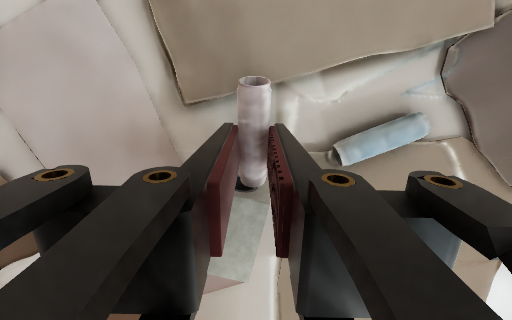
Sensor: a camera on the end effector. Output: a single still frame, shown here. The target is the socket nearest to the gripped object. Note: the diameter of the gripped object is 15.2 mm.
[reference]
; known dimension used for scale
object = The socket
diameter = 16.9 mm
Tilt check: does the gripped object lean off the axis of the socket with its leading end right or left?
Right
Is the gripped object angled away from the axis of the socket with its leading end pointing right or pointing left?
Right
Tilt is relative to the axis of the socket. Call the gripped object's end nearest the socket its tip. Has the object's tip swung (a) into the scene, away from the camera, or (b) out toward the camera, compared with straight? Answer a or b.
a
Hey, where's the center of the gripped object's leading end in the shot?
(253, 179)
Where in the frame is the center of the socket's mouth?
(239, 183)
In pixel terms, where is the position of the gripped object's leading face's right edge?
(265, 180)
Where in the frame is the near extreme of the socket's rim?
(238, 189)
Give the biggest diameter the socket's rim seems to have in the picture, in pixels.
30 px
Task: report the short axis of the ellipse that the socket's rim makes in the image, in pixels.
13 px
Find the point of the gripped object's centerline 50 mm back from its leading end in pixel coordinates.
(254, 91)
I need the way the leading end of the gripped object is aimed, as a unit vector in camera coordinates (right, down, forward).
[-0.02, 0.81, 0.58]
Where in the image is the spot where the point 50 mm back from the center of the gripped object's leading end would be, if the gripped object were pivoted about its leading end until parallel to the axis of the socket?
(274, 87)
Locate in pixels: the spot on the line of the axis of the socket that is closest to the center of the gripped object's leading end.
(241, 176)
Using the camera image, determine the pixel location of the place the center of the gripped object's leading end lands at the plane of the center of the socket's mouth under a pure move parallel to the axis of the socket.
(251, 185)
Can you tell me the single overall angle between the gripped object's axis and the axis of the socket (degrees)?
19.2°
